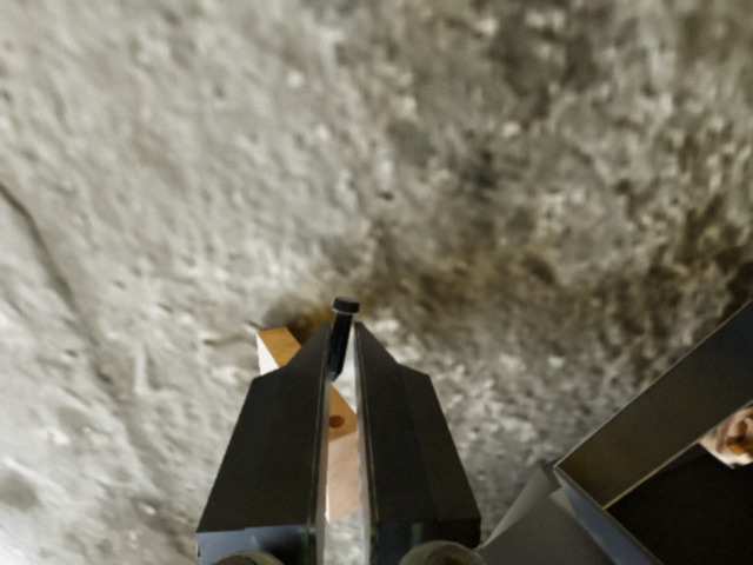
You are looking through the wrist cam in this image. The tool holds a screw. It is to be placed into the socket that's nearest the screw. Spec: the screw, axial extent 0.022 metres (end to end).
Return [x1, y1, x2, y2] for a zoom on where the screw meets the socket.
[210, 260, 430, 480]
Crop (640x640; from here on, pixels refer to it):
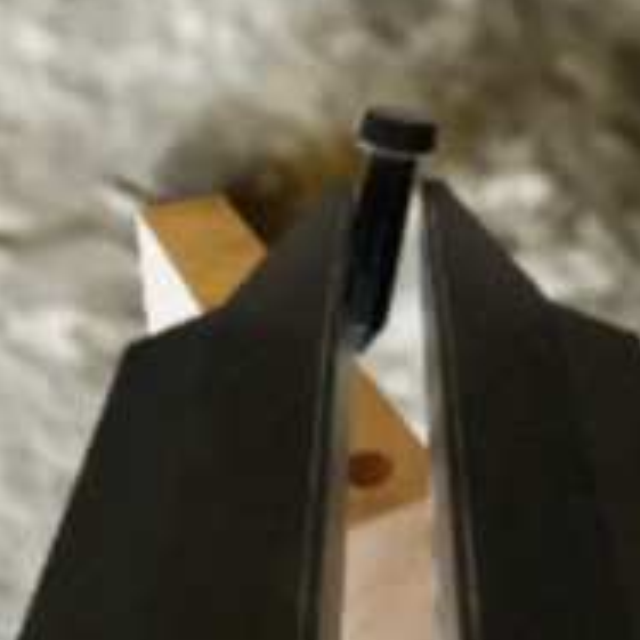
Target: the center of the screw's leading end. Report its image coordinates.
[356, 352]
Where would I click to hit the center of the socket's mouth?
[367, 469]
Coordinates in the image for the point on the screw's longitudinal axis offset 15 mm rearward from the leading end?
[386, 191]
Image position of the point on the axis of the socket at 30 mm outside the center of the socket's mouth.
[360, 196]
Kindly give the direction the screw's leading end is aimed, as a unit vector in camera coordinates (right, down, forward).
[-0.19, 0.98, 0.11]
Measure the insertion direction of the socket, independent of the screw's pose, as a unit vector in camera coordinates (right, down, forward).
[-0.02, 0.94, 0.33]
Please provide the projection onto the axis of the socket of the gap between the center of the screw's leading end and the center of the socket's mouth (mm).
16.8
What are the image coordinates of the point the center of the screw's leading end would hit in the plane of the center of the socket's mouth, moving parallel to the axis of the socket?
[360, 503]
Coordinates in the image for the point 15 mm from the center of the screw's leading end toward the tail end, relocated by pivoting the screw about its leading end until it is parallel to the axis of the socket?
[351, 202]
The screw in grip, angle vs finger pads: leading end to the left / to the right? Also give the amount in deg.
10.5 degrees left
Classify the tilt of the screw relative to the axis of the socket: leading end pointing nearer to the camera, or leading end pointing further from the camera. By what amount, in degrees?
12.0 degrees nearer
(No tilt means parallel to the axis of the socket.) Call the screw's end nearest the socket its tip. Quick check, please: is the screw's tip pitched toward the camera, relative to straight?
Yes
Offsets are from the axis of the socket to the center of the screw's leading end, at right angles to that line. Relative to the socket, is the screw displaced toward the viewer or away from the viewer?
Toward the viewer
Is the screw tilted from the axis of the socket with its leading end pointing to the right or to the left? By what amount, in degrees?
11.6 degrees left
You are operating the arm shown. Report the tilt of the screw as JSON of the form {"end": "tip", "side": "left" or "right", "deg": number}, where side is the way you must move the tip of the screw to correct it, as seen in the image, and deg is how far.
{"end": "tip", "side": "right", "deg": 11.6}
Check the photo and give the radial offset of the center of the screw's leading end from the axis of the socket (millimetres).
4.7
